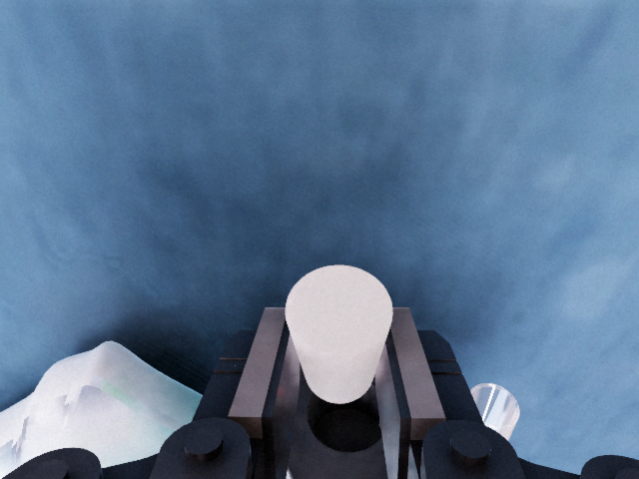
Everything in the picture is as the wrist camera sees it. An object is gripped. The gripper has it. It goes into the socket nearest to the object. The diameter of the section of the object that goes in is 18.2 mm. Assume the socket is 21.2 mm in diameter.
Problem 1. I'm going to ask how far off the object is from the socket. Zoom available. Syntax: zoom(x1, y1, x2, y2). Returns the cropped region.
zoom(120, 159, 440, 479)
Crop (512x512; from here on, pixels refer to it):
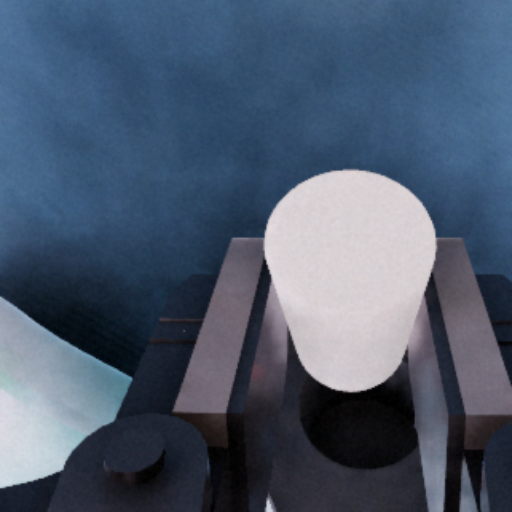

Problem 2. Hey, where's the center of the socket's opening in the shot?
(364, 404)

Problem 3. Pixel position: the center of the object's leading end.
(350, 338)

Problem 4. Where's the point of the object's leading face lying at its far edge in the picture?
(350, 288)

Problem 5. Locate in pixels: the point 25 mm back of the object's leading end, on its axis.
(349, 246)

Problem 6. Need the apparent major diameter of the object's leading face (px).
111 px

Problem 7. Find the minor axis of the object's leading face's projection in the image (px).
105 px

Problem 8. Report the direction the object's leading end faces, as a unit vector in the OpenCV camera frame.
[0.04, 0.65, 0.76]

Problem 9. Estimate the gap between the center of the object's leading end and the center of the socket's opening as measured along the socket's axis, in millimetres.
20.4 mm

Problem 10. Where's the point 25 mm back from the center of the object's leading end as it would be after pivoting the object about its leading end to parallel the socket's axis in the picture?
(349, 216)

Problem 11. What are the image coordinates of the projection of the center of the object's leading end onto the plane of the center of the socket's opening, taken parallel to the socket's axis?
(351, 414)

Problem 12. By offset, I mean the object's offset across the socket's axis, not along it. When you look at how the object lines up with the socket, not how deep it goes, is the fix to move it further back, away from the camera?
Yes

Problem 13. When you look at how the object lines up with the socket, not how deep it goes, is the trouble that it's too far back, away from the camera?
No

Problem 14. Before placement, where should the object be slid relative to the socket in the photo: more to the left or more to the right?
It should be slid more to the right.

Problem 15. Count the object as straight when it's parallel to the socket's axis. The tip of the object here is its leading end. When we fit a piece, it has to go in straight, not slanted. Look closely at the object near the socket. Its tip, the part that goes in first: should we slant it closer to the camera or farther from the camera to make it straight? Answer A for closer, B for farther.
A

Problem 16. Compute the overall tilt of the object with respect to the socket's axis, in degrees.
10 degrees
